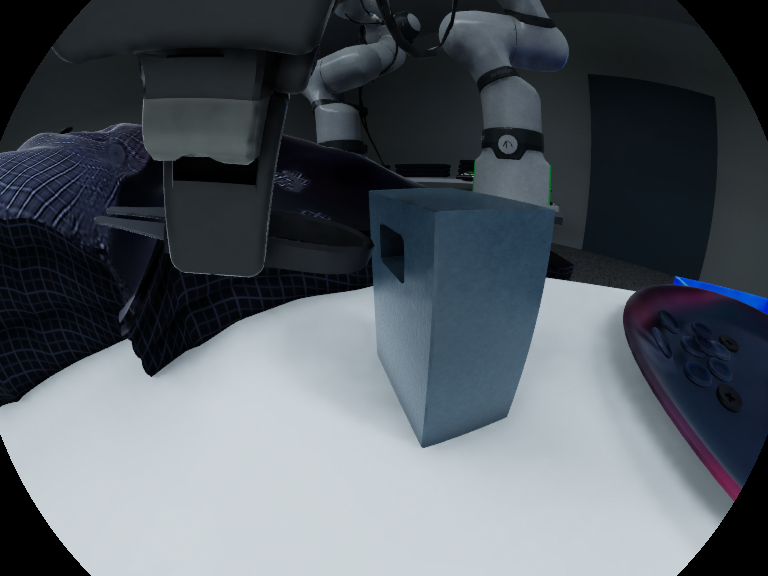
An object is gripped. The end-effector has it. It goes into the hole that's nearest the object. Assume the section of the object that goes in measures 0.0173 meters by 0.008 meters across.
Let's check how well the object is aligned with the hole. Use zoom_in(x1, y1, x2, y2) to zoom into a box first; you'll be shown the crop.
zoom_in(250, 150, 430, 330)
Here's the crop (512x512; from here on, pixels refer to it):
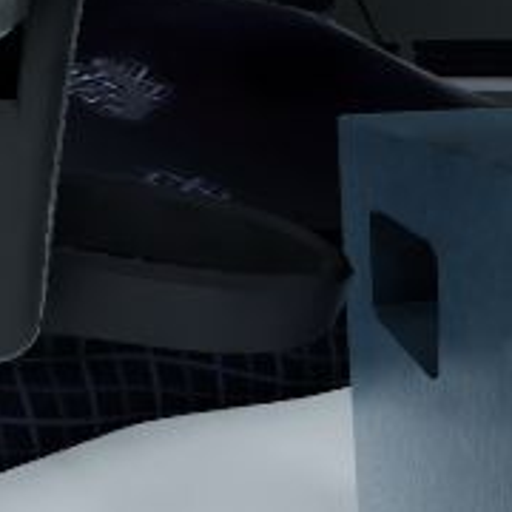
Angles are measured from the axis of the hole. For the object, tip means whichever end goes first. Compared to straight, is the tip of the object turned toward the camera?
No
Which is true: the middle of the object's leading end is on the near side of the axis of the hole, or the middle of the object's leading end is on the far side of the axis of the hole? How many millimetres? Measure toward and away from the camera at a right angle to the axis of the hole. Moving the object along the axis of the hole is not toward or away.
0 mm
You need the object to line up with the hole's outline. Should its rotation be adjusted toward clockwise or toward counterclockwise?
It should be adjusted toward counterclockwise.
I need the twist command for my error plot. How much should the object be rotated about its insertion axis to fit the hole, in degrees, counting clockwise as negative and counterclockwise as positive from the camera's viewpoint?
20°
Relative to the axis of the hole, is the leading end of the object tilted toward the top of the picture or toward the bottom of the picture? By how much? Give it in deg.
down, 16 degrees
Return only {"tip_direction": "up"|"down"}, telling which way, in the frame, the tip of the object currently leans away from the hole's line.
{"tip_direction": "down"}
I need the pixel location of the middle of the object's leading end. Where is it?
[340, 292]
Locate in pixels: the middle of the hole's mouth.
[400, 286]
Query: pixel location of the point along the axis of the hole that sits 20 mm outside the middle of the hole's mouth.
[201, 311]
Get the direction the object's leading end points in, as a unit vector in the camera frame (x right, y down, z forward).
[0.89, 0.12, 0.43]
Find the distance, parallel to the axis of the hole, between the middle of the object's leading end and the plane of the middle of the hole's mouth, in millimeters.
6 mm
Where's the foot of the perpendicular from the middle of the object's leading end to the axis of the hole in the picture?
[339, 293]
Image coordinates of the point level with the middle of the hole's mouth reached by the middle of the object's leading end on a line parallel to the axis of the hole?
[401, 284]
